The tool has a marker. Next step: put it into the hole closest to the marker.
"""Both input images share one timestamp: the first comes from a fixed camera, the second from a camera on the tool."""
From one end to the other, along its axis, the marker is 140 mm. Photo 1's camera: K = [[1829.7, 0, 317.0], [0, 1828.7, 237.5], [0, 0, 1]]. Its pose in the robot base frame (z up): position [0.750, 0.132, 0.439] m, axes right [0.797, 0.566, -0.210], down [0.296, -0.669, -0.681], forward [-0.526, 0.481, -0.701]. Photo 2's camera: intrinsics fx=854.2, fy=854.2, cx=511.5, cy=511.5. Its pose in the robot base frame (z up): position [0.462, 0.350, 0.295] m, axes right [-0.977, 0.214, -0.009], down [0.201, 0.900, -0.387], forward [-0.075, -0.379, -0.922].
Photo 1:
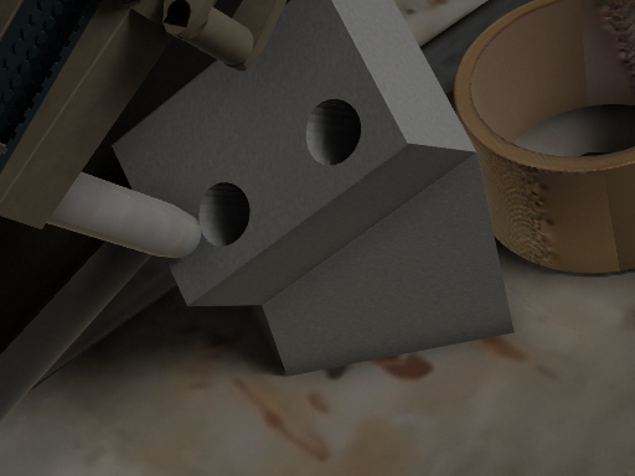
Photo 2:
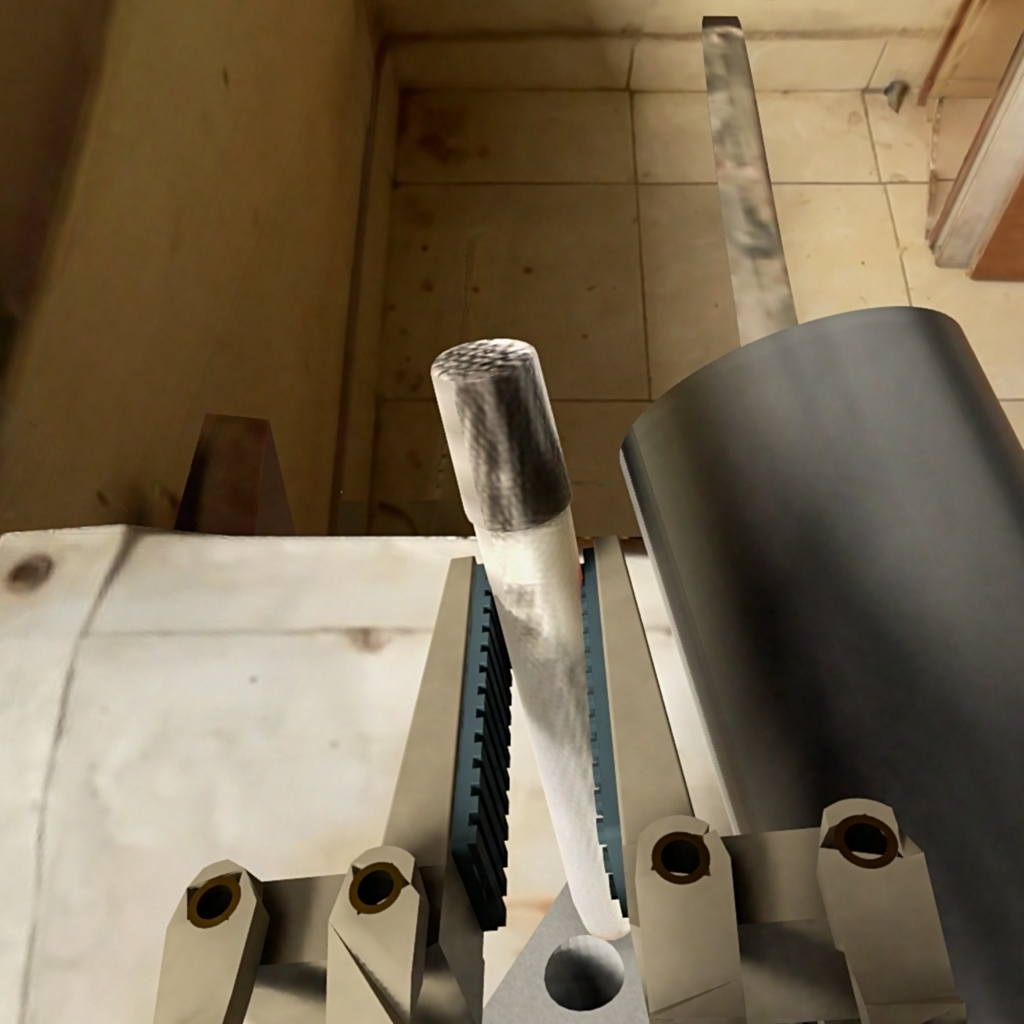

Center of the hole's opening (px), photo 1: (224, 214)
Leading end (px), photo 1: (183, 236)
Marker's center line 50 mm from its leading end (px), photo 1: (86, 206)
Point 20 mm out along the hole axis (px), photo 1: (181, 212)
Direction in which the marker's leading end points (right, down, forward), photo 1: [0.45, 0.16, 0.88]
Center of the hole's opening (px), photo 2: (583, 971)
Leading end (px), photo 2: (609, 914)
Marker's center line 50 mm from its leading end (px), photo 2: (577, 772)
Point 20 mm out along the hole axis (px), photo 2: (571, 906)
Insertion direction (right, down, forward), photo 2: [0.16, 0.90, 0.40]
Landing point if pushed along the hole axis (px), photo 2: (611, 926)
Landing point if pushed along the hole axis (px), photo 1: (191, 237)
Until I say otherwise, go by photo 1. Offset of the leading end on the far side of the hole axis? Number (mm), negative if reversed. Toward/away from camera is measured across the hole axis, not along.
11
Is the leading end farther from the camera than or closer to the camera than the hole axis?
Farther
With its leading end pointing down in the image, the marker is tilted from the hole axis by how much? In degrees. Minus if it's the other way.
8
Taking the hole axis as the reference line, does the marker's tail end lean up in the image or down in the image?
Up
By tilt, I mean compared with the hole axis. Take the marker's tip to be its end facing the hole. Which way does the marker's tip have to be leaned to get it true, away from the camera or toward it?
Toward
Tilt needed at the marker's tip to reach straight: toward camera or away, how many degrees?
Toward, 6°
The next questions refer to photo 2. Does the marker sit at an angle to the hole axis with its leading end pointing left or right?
Right
